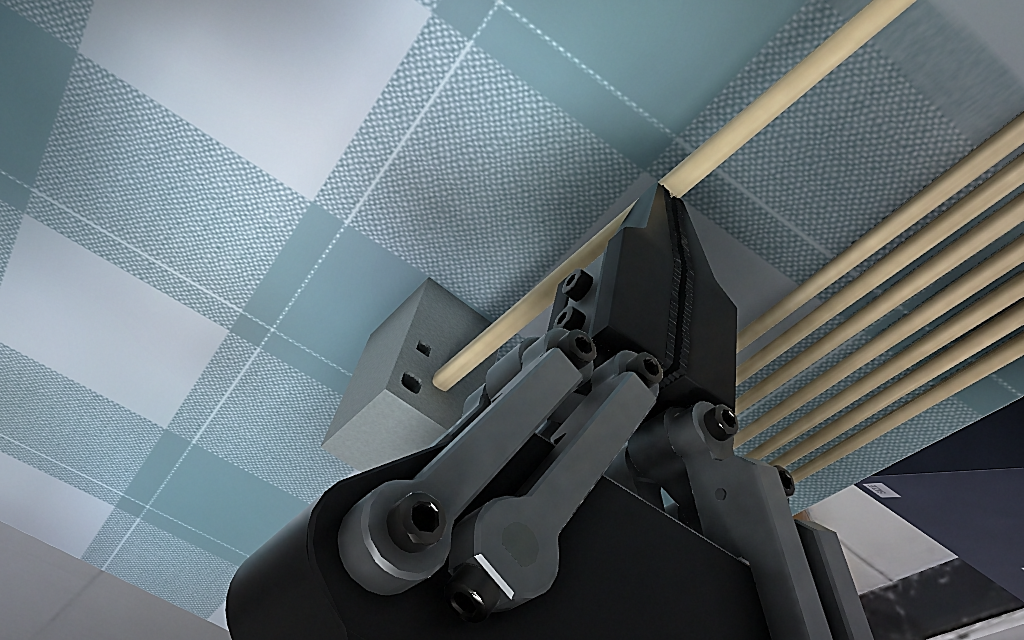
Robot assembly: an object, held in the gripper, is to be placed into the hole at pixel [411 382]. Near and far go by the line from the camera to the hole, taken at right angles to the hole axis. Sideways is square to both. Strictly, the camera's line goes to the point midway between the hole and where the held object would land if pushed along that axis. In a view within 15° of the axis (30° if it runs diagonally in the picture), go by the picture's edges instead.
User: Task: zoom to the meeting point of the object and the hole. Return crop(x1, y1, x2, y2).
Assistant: crop(380, 310, 540, 470)
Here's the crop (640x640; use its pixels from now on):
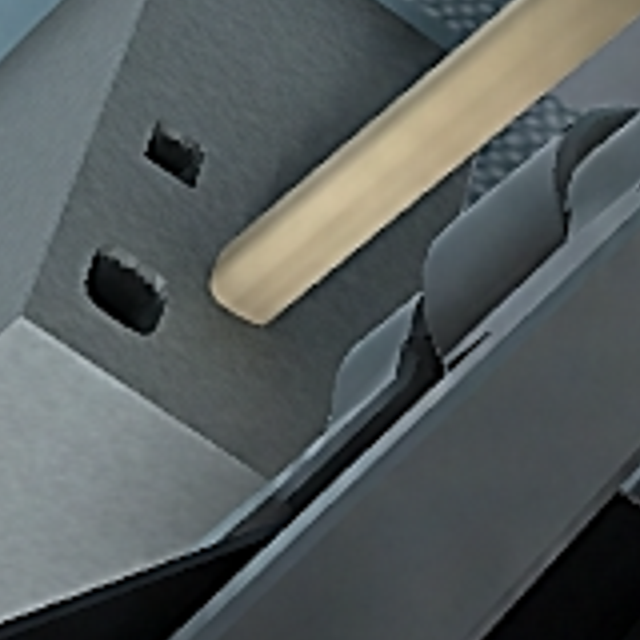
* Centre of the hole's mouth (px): (126, 288)
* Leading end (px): (242, 288)
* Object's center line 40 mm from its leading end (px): (551, 27)
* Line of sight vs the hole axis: 47°
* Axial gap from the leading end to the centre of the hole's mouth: 1.4 mm
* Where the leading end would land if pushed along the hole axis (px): (231, 297)

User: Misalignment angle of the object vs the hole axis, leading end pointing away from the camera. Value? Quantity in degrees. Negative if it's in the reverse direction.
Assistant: 7

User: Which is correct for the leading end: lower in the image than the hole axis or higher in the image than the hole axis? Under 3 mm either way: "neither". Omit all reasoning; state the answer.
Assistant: Lower

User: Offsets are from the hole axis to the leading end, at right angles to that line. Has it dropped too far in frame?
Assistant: Yes

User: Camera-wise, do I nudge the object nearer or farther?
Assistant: nearer

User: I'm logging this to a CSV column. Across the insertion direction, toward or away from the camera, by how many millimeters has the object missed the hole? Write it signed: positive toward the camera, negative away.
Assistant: -8.1
